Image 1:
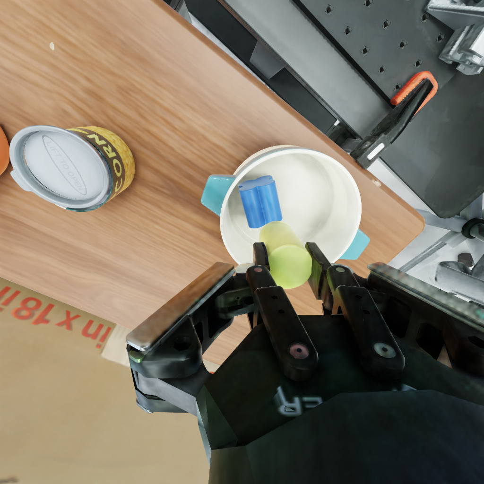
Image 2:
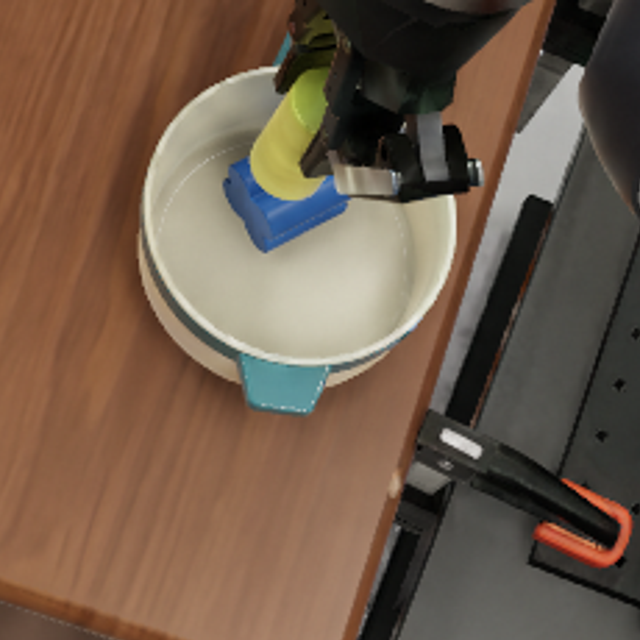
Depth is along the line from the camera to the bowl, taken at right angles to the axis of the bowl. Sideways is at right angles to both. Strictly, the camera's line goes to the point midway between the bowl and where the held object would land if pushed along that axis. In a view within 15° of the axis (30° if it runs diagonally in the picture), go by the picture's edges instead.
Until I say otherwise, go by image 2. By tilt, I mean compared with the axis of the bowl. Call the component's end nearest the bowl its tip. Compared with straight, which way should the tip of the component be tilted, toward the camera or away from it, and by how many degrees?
Away from the camera, 7°

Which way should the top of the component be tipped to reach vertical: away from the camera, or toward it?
toward

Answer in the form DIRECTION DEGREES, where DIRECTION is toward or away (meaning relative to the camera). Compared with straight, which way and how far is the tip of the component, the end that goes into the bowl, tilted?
toward 7

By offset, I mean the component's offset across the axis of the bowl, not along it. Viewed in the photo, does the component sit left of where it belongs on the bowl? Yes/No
Yes

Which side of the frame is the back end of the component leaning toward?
Right

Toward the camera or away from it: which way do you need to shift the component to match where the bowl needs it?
Toward

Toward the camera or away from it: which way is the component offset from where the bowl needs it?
Away

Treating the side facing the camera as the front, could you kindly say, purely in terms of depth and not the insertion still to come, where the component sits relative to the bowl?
Behind it
